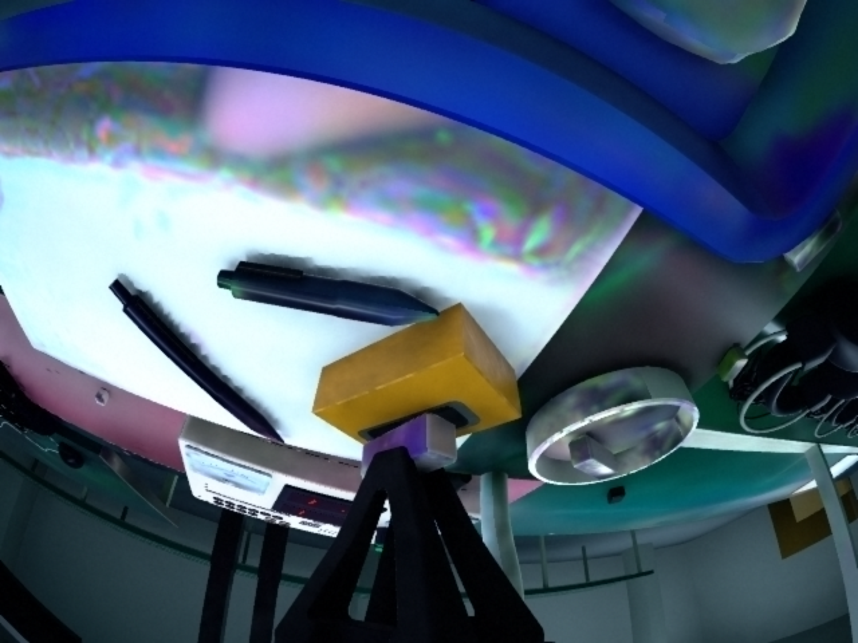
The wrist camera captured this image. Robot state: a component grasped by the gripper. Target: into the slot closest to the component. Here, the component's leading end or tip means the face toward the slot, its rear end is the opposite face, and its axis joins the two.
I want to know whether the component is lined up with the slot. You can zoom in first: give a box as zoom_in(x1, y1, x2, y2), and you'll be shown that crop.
zoom_in(340, 340, 570, 570)
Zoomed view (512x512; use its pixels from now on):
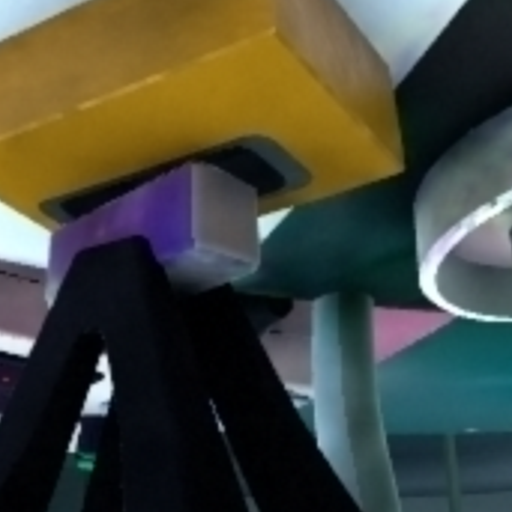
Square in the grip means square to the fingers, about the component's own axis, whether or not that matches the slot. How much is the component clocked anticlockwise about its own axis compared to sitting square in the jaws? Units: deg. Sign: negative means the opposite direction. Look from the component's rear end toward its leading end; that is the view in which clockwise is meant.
7
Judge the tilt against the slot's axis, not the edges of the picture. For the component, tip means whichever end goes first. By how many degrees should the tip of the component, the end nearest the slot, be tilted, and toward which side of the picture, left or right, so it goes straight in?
3° to the right
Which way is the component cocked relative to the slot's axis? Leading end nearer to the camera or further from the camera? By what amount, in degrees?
1° nearer
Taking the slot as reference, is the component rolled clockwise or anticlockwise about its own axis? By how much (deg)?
11° anticlockwise
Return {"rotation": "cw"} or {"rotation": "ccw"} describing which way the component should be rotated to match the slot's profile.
{"rotation": "cw"}
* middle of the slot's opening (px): (169,196)
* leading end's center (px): (147,205)
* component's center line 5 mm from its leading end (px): (147,232)
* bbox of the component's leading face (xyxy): [47, 150, 258, 248]
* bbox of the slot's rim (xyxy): [52, 142, 294, 238]
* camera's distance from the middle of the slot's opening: 14.1 cm
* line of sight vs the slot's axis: 61°
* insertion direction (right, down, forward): [0.02, -0.70, 0.71]
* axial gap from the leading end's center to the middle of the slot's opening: 2.3 mm
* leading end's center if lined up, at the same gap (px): (169,208)
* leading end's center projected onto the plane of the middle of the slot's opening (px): (148,193)
